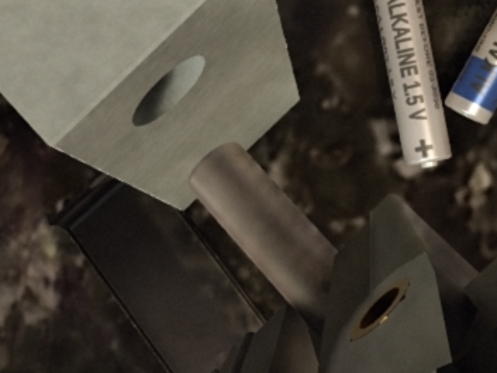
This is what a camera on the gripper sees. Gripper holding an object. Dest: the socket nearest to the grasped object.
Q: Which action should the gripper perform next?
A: Tilt the object's back end 6.3 degrees further from the camera, pivoting on its leading end. Shift the object 0.29 cm to the right and 0.28 cm nearer to the camera. Then slide it straight in.
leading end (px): (210, 162)
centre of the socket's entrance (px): (169, 91)
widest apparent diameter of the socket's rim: 97 px
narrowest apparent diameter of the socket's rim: 29 px
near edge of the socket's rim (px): (158, 80)
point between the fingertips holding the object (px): (365, 335)
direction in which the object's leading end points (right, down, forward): [-0.64, -0.71, 0.30]
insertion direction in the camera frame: [-0.68, -0.71, 0.20]
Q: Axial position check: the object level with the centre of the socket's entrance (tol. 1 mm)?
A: no
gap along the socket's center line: 1.19 cm
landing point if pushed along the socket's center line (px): (159, 108)
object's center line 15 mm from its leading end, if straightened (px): (278, 232)
